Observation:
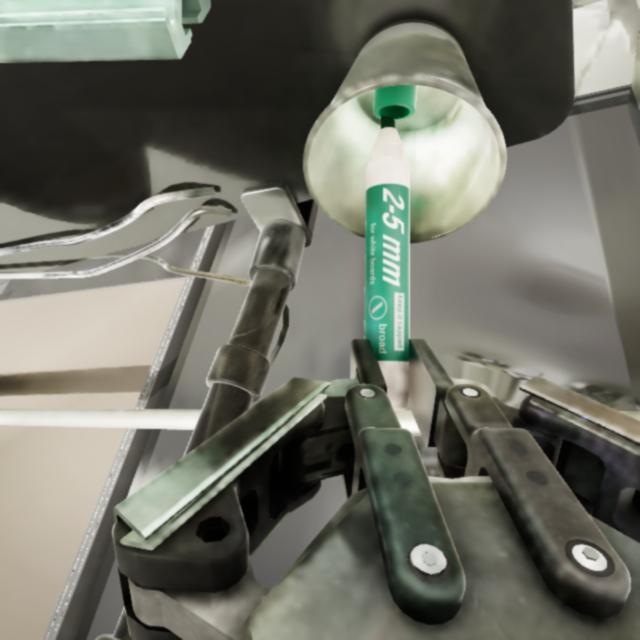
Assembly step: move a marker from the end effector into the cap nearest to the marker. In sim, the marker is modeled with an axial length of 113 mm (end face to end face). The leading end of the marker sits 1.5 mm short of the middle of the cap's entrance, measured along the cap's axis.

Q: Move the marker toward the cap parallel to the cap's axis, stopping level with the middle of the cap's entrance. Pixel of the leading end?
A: (386, 112)
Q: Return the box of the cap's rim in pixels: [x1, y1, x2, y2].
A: [378, 105, 410, 119]
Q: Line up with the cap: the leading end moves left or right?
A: Right
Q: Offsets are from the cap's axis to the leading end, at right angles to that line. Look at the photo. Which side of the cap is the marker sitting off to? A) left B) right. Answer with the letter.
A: A
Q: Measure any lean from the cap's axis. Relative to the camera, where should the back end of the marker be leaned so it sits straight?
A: Away from the camera
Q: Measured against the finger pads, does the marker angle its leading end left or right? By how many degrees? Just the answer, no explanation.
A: 0°
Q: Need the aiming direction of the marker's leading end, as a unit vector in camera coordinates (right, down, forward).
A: [0.02, -1.00, 0.09]
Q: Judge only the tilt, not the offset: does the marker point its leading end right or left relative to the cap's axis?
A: Left
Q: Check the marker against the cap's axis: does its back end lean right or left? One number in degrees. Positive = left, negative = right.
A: -2
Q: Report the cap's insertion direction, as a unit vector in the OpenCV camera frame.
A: [0.05, -1.00, -0.02]
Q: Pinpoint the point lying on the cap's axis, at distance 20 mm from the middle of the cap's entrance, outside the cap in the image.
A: (391, 163)
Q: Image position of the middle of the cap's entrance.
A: (393, 112)
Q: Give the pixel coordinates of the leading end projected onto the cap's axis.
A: (393, 116)
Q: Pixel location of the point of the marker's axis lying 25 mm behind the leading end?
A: (386, 177)
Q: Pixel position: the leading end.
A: (386, 115)
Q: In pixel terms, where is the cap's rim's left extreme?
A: (377, 112)
